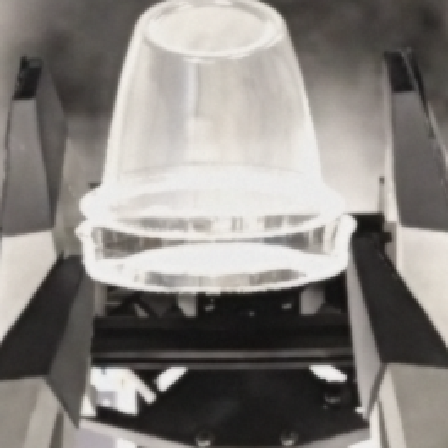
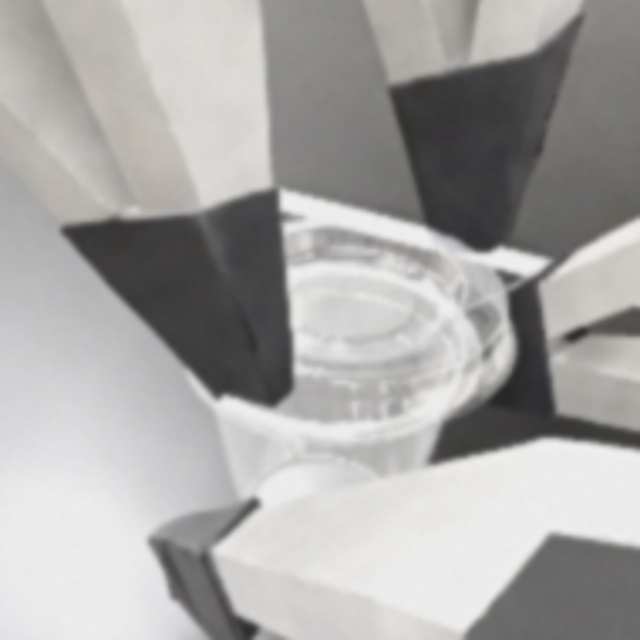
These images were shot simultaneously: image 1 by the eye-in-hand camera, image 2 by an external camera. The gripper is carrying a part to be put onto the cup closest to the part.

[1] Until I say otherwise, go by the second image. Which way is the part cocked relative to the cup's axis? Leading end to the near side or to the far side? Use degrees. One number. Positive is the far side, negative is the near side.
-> -1
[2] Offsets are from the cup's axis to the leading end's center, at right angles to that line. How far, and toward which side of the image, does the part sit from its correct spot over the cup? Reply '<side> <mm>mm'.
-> right 2.2mm
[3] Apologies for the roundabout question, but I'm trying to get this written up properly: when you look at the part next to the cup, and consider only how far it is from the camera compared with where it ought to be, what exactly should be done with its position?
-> Move it farther from the camera
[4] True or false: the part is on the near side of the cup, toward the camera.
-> True
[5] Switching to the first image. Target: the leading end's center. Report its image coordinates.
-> (216, 233)
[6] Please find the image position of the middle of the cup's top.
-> (212, 216)
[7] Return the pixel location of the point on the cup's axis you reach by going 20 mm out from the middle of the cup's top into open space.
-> (212, 335)
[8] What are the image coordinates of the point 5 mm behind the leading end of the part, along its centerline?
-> (216, 262)
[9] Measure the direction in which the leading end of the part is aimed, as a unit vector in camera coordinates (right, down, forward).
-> [-0.02, -0.97, 0.24]
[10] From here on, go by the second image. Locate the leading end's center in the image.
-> (347, 331)
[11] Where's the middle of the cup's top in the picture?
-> (332, 340)
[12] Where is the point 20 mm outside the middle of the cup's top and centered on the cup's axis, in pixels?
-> (339, 213)
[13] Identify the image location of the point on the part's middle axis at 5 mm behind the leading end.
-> (349, 300)
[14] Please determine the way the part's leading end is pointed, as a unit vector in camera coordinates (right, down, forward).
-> [0.01, 0.69, 0.72]
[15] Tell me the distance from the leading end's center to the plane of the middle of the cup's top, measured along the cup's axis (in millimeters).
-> 2.4 mm
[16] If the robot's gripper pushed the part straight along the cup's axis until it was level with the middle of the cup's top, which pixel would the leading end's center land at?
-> (346, 345)
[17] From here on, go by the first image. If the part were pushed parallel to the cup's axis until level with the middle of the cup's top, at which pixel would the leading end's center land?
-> (215, 219)
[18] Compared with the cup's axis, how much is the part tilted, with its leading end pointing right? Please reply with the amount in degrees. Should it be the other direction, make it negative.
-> -1
